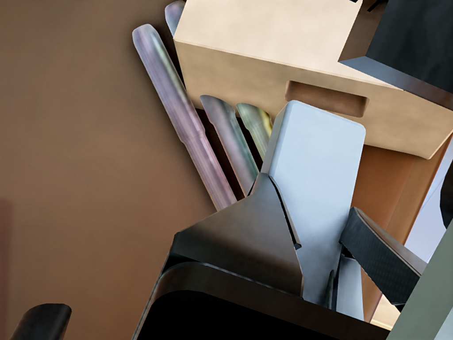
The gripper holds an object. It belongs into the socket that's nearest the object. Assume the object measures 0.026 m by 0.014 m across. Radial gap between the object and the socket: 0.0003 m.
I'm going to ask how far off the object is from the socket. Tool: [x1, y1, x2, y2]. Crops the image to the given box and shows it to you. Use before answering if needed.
[193, 30, 453, 290]
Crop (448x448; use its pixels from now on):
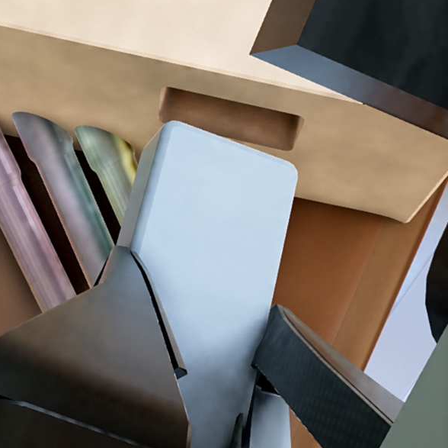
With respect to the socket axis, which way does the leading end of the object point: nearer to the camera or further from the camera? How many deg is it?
0 deg
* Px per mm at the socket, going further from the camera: 2.5
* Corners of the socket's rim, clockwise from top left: [161, 84], [306, 117], [291, 152], [157, 121]
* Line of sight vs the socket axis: 62 deg
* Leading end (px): [220, 153]
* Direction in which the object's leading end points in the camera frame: [0.27, -0.91, 0.32]
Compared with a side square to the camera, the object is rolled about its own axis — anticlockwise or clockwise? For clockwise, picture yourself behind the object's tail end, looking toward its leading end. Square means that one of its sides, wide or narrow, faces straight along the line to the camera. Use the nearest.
Clockwise
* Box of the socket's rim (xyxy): [157, 84, 306, 152]
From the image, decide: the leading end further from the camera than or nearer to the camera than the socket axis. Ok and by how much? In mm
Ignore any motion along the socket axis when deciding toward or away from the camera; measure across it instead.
Nearer, 4.6 mm
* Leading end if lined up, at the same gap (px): [217, 163]
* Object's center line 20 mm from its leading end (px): [196, 254]
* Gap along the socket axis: 9.4 mm
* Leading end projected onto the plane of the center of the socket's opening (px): [231, 108]
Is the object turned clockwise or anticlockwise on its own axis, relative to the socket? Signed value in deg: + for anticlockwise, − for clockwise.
-16
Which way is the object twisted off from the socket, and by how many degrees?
Clockwise, 16°
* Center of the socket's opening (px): [228, 119]
